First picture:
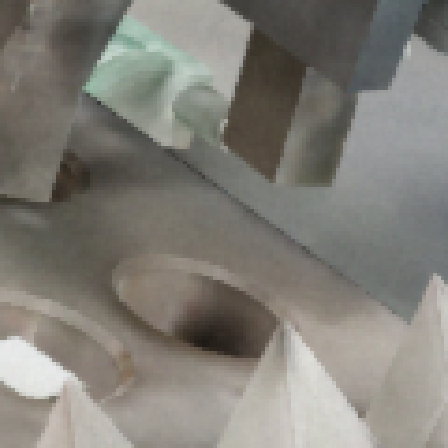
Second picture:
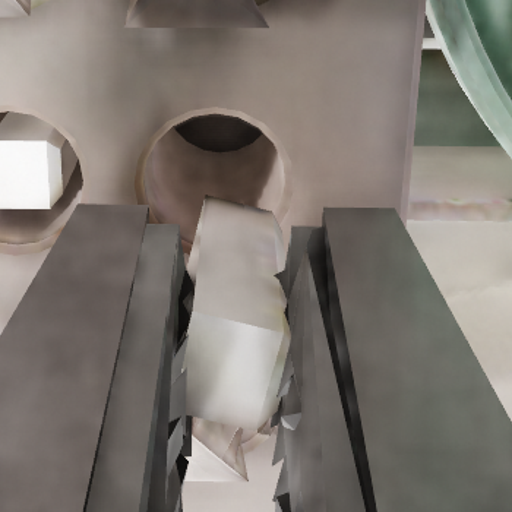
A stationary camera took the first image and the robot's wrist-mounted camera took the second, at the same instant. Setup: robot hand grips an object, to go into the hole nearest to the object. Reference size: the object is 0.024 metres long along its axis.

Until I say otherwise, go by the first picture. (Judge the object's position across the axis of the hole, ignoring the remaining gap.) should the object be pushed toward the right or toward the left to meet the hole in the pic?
toward the left
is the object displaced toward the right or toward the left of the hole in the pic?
toward the right
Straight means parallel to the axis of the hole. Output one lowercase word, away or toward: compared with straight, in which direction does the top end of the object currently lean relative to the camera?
away
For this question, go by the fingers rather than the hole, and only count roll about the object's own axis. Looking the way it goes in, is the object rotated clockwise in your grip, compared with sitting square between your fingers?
Yes
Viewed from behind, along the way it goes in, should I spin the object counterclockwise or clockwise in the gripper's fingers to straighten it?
counterclockwise
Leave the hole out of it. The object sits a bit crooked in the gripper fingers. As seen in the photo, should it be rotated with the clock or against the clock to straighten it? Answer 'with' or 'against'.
against
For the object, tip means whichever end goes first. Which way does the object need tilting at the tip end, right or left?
Left
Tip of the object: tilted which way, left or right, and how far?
3.4° to the right
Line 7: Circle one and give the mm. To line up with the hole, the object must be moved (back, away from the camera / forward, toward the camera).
Forward, toward the camera, 1.3 mm
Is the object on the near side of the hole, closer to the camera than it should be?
No
